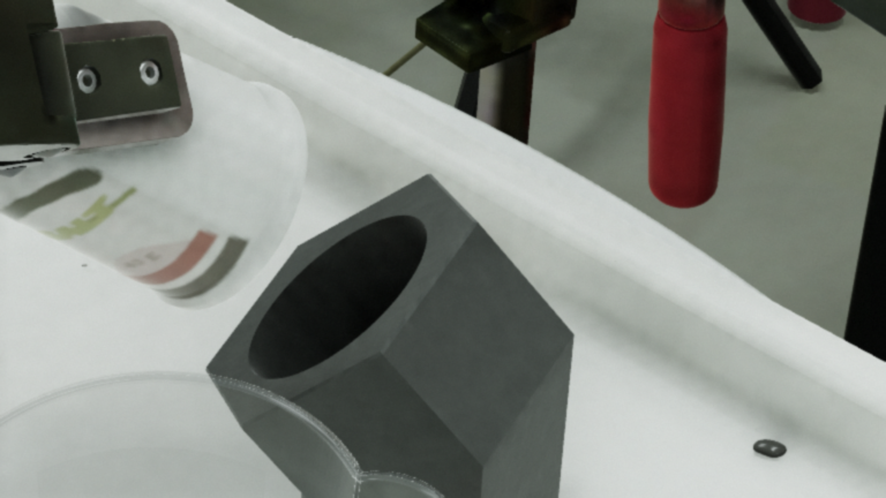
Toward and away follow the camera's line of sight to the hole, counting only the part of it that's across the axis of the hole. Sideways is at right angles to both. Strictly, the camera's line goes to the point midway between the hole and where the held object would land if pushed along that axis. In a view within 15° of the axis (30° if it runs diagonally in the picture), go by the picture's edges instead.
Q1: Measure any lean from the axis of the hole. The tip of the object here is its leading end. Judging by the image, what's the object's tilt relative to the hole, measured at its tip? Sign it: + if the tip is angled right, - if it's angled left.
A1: 19°

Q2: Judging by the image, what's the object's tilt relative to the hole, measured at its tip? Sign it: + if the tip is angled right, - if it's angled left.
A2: 19°

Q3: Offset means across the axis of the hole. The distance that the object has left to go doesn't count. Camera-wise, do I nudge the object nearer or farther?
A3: farther

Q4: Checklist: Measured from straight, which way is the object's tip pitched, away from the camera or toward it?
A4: The tip is pitched 16° away from the camera.

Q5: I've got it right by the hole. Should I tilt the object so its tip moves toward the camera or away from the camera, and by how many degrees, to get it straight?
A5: Tip toward the camera, 16°
